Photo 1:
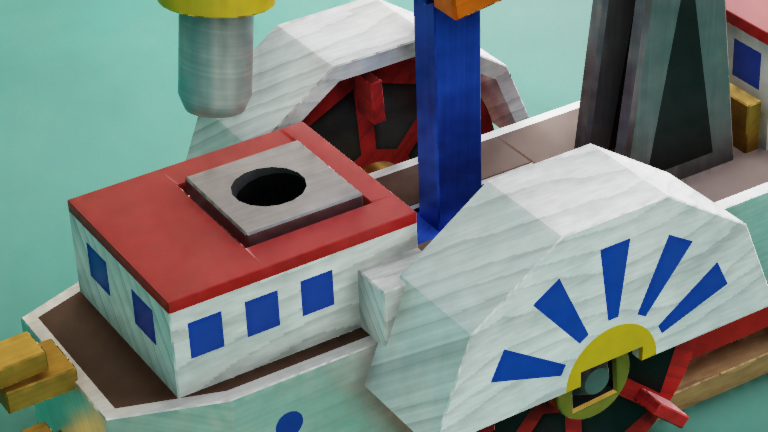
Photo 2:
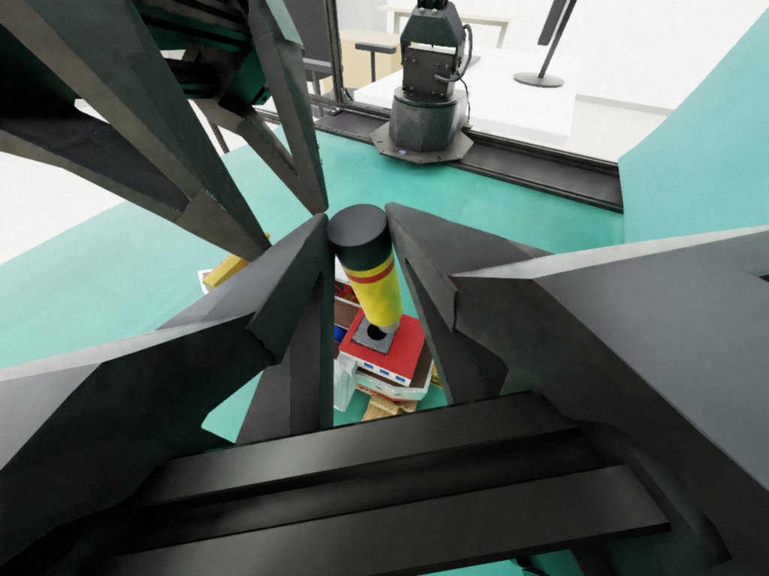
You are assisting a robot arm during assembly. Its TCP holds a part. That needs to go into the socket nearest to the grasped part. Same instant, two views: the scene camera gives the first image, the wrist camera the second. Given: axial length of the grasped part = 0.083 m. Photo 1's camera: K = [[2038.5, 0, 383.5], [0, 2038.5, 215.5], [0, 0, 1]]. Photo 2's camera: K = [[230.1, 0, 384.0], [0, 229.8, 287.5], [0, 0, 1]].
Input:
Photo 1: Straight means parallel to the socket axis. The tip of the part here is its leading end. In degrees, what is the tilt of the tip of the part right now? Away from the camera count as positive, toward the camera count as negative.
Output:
-9°
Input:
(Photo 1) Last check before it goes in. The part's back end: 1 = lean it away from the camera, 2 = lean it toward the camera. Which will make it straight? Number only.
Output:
2
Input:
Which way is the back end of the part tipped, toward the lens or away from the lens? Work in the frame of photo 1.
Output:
Away from the lens
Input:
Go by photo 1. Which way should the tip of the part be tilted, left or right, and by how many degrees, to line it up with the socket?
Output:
Right, 6 degrees
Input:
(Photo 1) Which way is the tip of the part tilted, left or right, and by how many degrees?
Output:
Left, 6 degrees
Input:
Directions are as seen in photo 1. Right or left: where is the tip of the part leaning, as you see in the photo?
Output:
left
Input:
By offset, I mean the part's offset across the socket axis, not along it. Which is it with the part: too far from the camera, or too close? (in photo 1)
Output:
Too close to the camera, 2 mm.
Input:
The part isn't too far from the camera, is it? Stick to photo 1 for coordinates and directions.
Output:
No, it isn't.
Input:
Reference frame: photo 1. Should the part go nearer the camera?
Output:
No
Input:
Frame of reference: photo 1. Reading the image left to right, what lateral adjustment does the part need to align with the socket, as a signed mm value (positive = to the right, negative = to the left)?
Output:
+9 mm
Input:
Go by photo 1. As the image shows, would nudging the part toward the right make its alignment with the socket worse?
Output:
No
